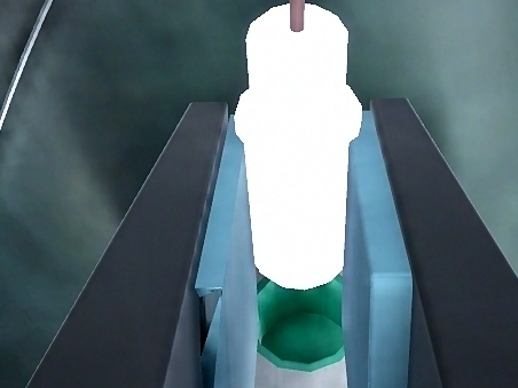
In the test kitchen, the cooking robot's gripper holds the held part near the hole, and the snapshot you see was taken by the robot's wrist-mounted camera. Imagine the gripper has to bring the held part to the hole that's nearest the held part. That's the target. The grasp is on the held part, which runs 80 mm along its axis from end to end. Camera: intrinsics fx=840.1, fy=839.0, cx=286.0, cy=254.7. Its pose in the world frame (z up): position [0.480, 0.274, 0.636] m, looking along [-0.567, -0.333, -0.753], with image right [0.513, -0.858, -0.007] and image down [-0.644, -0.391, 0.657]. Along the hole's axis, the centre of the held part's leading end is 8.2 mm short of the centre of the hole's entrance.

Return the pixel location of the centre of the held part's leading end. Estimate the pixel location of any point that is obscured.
[301, 262]

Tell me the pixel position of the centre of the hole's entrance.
[303, 315]

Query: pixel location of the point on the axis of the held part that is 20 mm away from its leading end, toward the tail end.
[298, 146]

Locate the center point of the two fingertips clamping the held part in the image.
[300, 224]

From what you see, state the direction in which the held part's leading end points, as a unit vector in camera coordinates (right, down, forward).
[0.03, 0.63, 0.78]

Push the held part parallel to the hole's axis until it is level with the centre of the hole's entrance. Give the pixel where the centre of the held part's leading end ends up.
[302, 291]

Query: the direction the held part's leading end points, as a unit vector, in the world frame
[-0.83, -0.53, -0.17]

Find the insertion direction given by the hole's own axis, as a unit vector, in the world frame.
[-0.79, -0.51, -0.33]

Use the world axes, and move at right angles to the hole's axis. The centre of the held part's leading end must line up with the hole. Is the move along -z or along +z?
+z

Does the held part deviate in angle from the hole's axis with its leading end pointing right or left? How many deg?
1° left

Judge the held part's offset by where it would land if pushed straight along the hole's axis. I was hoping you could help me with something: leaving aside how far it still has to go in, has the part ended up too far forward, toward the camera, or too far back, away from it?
back

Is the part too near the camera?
No

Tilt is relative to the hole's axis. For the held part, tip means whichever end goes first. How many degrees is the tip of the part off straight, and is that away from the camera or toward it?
9°, toward the camera
